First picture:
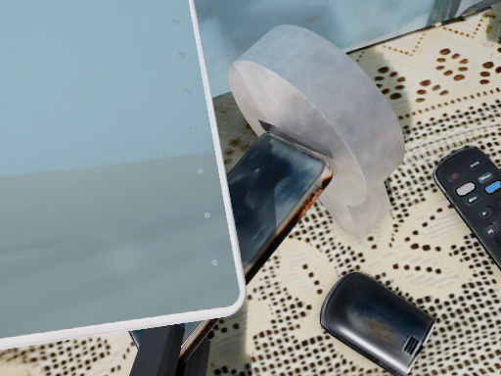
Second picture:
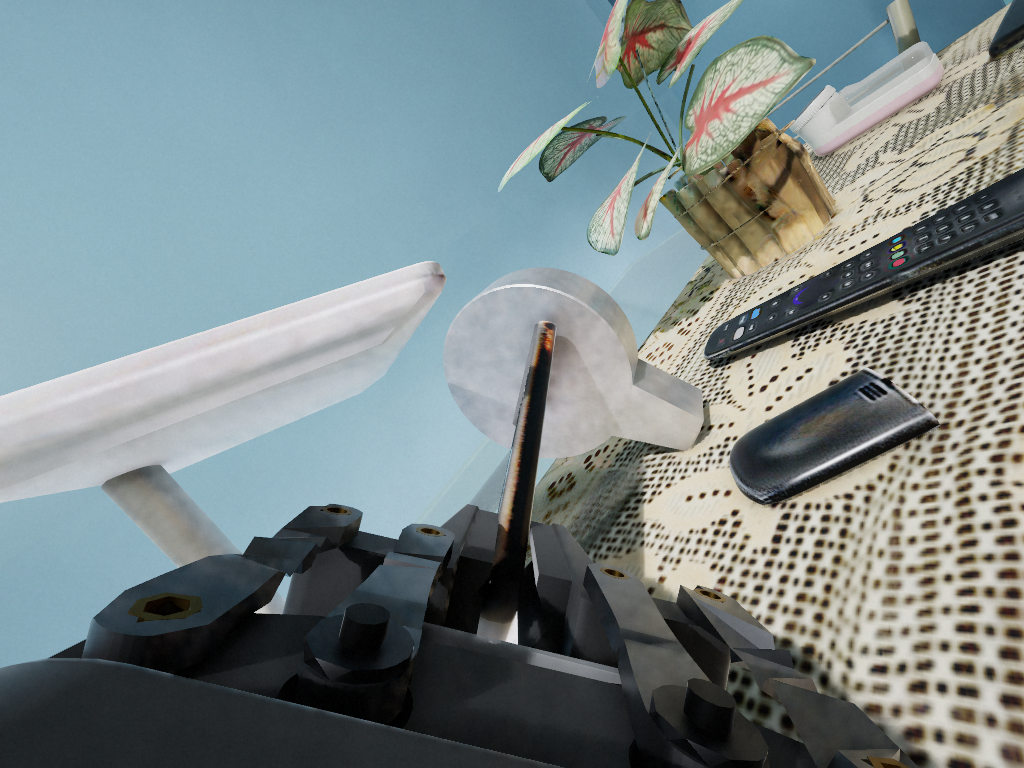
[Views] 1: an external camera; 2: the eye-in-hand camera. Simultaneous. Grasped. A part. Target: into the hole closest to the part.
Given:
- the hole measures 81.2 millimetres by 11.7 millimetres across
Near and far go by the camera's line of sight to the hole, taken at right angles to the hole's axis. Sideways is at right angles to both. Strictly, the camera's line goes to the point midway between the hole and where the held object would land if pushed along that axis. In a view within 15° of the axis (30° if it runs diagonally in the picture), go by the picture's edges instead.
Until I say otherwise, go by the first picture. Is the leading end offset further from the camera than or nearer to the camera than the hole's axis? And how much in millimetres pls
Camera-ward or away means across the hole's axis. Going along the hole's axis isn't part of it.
Nearer, 7.3 mm
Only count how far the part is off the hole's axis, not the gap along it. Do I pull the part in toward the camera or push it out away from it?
Push it out away from the camera, 7.3 mm.
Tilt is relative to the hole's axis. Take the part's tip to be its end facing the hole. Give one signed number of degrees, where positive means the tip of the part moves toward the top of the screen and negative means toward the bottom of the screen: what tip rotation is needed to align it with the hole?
-7
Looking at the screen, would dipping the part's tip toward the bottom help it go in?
Yes
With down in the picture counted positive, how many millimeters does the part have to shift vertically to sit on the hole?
-7.9 mm
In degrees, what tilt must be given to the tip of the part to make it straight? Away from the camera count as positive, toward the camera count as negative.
+10°
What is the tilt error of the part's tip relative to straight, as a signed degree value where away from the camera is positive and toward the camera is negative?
-10°
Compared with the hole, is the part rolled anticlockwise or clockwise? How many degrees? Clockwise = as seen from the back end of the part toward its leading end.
0 degrees
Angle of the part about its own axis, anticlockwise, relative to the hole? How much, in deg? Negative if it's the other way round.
0
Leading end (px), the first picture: (300, 147)
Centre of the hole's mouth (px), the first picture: (293, 137)
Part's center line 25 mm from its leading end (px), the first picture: (276, 176)
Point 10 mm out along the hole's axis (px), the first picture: (282, 147)
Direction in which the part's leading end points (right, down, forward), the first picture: [0.63, -0.77, 0.04]
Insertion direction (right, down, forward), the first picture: [0.71, -0.67, 0.20]
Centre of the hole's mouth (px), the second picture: (531, 380)
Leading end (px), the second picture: (536, 370)
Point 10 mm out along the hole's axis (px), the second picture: (526, 388)
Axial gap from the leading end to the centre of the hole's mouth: 3.6 mm
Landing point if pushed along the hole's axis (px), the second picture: (537, 368)
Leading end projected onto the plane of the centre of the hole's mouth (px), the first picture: (303, 143)
